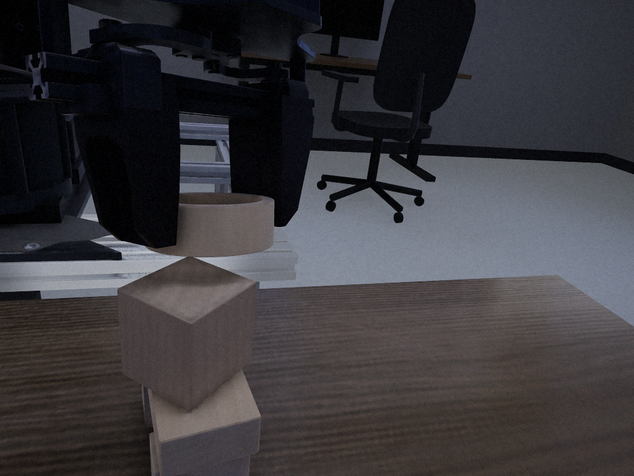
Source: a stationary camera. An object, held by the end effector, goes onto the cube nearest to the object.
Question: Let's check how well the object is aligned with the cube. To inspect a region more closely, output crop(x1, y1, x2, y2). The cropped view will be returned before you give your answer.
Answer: crop(100, 160, 370, 430)
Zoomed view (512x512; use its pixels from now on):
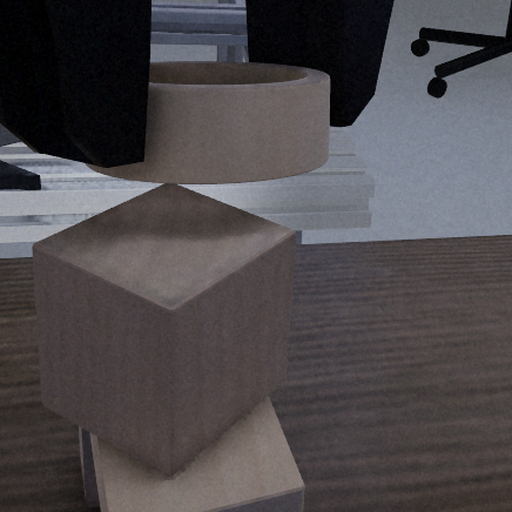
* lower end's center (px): [210, 157]
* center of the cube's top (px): [170, 235]
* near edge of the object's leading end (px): [212, 185]
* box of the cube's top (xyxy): [29, 177, 299, 310]
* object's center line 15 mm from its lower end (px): [209, 73]
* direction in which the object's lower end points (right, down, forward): [-0.03, 0.98, 0.19]
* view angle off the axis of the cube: 60°
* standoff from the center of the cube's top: 5 mm
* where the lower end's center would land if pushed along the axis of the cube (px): [209, 183]
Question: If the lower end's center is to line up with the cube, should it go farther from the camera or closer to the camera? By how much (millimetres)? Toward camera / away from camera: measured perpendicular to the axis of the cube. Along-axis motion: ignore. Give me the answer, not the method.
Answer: closer, 18 mm
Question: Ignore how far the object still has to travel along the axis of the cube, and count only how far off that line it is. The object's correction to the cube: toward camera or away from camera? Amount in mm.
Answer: Toward camera, 18 mm.
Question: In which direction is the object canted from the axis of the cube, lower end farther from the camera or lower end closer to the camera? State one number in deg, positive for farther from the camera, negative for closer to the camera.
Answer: -13
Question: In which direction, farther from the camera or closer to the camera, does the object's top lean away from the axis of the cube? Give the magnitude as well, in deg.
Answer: farther, 13°
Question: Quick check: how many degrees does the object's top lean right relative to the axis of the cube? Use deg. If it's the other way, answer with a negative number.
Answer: -1
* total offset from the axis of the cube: 19 mm
